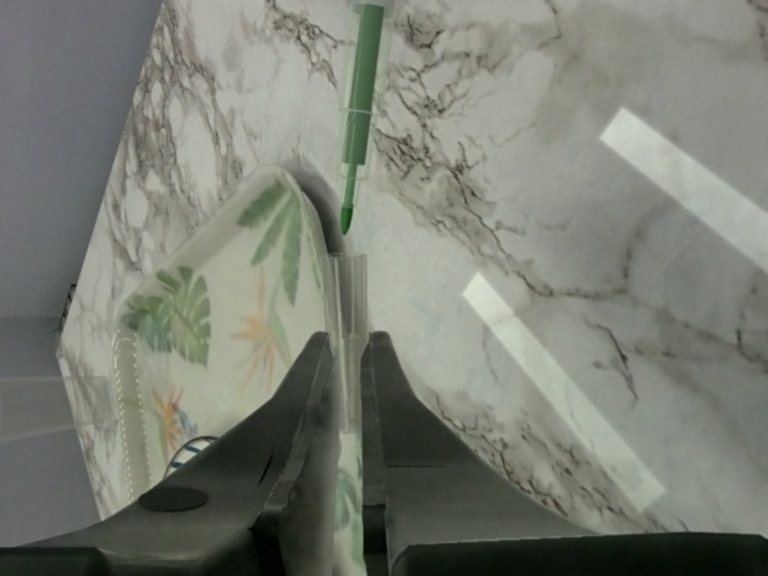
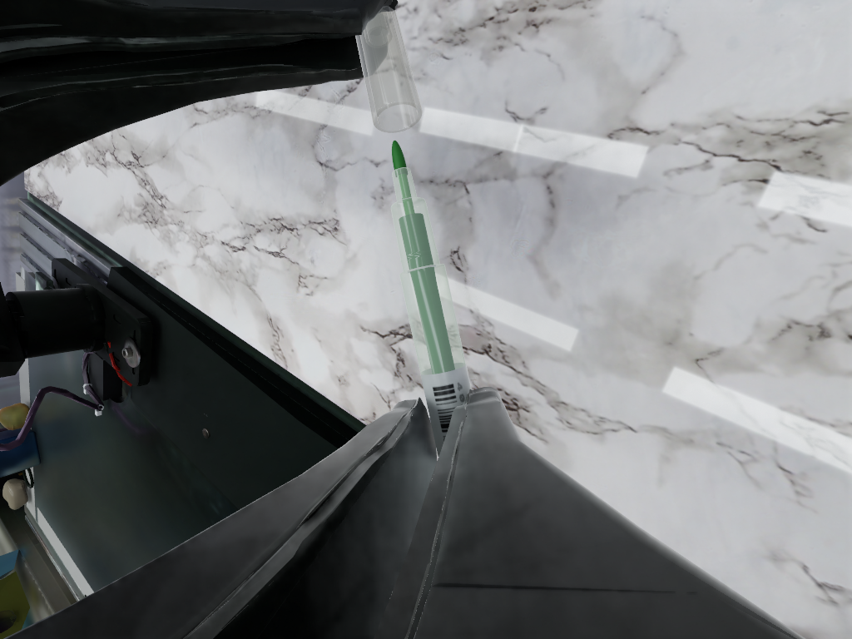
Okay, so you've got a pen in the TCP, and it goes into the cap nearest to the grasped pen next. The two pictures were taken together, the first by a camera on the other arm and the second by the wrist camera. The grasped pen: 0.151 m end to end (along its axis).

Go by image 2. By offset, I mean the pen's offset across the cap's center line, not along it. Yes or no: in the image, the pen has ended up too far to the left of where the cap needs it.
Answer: Yes

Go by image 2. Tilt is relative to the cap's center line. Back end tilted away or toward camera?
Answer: away

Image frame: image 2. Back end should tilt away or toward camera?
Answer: toward

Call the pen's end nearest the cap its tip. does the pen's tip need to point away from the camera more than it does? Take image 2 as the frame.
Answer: yes
